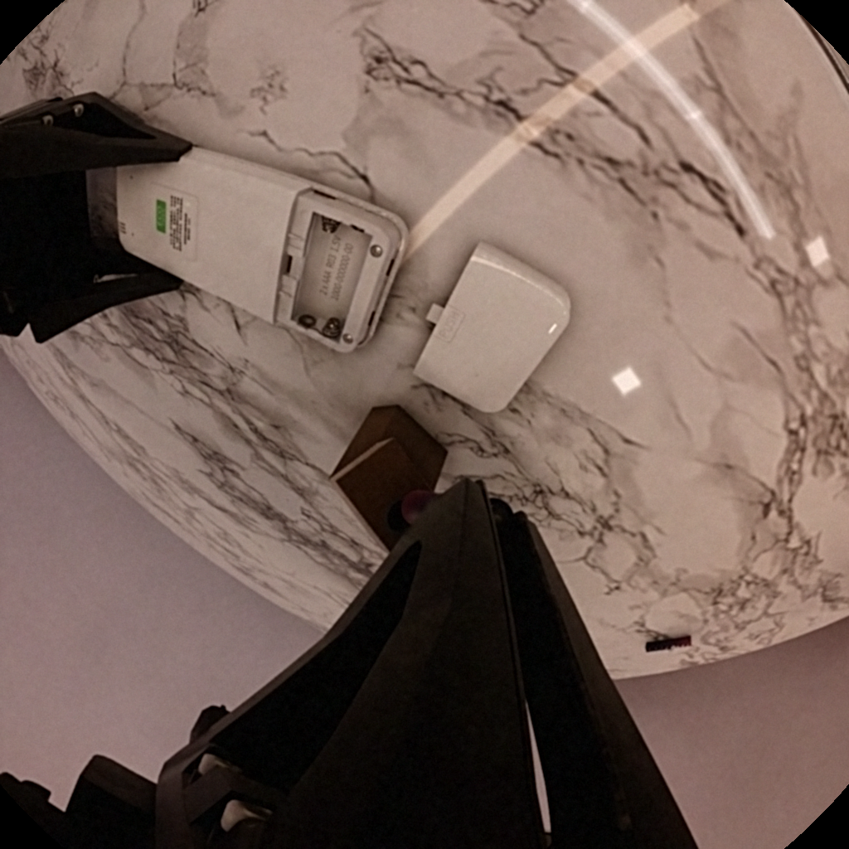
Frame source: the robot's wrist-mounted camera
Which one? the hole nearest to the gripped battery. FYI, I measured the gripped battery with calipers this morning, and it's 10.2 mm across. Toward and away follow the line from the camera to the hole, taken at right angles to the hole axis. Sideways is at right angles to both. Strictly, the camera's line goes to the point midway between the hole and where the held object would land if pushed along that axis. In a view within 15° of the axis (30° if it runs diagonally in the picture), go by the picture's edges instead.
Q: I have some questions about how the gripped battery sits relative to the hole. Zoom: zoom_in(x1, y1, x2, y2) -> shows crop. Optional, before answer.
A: zoom_in(330, 450, 450, 570)
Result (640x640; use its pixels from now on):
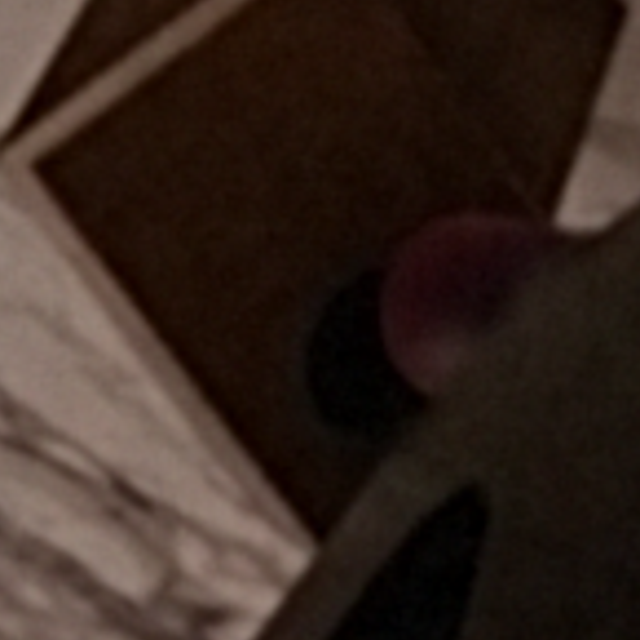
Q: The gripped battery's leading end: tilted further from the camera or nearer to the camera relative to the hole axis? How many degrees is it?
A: Nearer, 1°
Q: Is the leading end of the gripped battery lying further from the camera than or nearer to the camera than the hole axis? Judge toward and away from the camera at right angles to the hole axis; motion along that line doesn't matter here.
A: Nearer
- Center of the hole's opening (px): [398, 362]
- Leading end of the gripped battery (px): [463, 308]
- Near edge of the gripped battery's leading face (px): [377, 281]
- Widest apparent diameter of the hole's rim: 186 px
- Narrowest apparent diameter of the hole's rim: 176 px
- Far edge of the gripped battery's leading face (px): [546, 333]
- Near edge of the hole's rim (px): [312, 336]
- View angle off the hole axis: 18°
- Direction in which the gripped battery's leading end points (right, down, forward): [-0.35, 0.12, 0.93]
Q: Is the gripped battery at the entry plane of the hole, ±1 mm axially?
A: No
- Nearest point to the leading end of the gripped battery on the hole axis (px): [487, 394]
